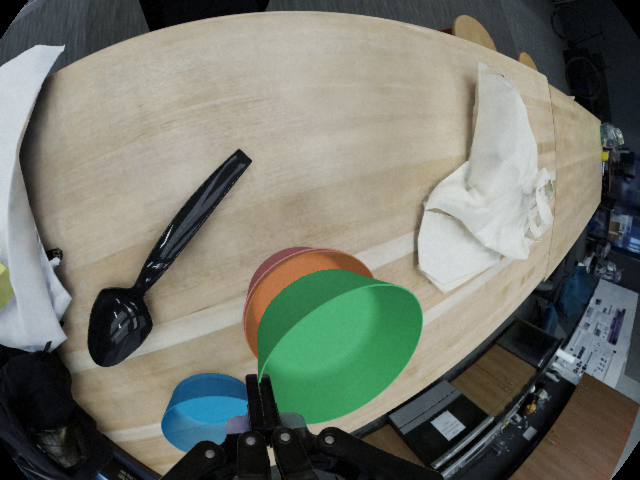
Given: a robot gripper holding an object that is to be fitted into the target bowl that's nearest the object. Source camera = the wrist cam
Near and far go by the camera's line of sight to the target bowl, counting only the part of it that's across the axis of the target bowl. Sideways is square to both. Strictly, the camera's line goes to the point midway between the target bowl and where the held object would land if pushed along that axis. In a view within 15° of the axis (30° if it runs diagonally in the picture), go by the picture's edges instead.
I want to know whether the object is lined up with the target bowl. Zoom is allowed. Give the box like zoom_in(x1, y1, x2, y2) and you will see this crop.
zoom_in(120, 140, 390, 410)
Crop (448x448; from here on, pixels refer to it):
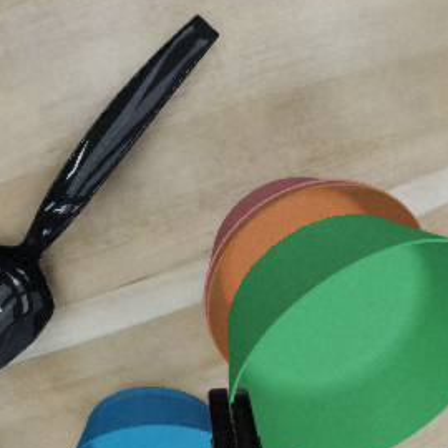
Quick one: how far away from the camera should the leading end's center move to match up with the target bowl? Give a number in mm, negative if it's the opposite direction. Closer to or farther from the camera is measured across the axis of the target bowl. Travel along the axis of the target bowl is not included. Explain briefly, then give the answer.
Leading end at (330, 308), target bowl at (328, 299)
Gap along the axis ≈ 15.4 mm
Pushed straight in, it lands at (317, 292)
Its miss has a component of 11.8 px nearer to the camera
Scale that way ≈ 1.59 px/mm
Offset = 11.8 / 1.59 = 7.4 mm
Final answer: 7.4
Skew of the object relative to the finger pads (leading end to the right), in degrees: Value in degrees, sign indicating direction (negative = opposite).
-10
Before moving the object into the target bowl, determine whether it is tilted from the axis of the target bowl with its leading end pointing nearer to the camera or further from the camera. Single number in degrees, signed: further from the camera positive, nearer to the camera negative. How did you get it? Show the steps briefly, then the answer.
If it were straight, the object would be seen about 40° from end-on
It's seen about 46° from end-on
Its rear end leans 46 - 40 = 6° further from the camera, so its leading end points nearer to the camera
Final answer: -6
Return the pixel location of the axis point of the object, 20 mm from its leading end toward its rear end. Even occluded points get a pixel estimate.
(350, 334)
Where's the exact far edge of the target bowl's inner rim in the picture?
(376, 359)
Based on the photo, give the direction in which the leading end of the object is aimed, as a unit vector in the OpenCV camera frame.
[-0.44, -0.32, 0.84]
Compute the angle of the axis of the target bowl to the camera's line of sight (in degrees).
39
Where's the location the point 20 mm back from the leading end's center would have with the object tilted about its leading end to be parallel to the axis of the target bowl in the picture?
(349, 332)
